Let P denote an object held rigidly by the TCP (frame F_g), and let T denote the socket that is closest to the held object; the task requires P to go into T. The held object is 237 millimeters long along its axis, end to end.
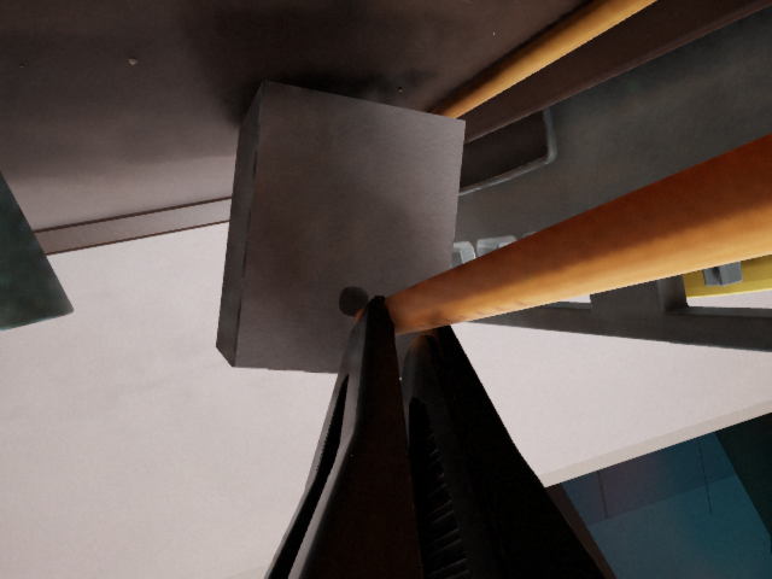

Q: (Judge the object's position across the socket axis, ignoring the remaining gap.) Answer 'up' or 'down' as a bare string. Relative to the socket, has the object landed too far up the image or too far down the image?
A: down
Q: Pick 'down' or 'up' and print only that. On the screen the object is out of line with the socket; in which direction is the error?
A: down
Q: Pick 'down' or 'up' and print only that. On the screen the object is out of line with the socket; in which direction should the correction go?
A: up
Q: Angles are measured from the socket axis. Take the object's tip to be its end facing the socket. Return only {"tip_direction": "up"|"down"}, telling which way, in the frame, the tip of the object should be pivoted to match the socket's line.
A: {"tip_direction": "up"}
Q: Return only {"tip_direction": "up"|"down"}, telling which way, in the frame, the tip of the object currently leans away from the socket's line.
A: {"tip_direction": "down"}
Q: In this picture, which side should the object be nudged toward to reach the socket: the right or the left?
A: It should be nudged toward the right.
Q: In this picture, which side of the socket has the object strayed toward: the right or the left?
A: It has strayed toward the left.
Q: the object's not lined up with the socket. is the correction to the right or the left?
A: to the right
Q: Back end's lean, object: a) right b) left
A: b
